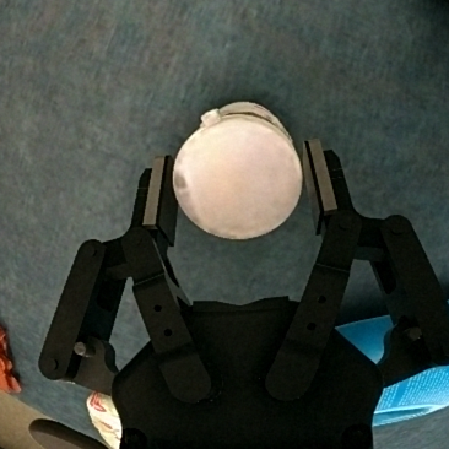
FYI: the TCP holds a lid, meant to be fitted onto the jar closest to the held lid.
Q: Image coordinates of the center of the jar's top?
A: [241, 161]
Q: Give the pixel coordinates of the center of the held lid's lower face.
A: [238, 173]
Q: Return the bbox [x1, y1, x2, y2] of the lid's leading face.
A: [179, 114, 298, 226]
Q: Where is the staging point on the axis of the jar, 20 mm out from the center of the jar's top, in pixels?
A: [240, 176]
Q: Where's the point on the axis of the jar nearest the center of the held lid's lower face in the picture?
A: [240, 168]
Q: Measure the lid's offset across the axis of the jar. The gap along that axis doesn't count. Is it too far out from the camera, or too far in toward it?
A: Too far out from the camera, 2.5 mm.
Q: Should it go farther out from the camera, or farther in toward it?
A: Farther in toward the camera, 2.5 mm.
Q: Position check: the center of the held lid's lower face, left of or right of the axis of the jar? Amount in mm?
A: left, 0.7 mm
